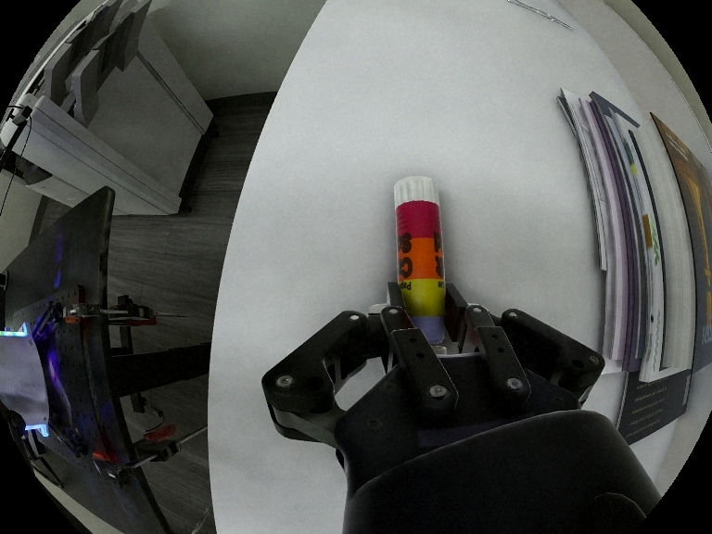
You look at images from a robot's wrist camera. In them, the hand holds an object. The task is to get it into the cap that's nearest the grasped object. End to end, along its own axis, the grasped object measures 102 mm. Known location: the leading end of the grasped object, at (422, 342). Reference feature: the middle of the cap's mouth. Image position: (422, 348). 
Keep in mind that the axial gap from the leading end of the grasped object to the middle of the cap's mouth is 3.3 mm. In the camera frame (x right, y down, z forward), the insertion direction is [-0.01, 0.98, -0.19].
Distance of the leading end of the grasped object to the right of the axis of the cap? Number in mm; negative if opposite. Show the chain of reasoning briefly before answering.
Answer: Leading end at (422, 342), cap at (422, 348)
Gap along the axis ≈ 3.3 mm
Pushed straight in, it lands at (422, 348)
Its miss has a component of 0.1 px left
Scale that way ≈ 1.66 px/mm
Offset = 0.1 / 1.66 = 0.1 mm
So: -0.1
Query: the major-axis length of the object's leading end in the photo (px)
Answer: 40
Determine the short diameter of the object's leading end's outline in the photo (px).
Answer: 4
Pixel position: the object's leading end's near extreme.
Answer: (422, 344)
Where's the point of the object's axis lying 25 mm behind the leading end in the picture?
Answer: (421, 301)
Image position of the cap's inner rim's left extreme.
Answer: (399, 348)
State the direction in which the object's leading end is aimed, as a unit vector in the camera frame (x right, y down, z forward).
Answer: [-0.01, 0.98, -0.19]
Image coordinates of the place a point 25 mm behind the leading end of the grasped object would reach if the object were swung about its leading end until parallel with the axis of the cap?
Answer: (421, 301)
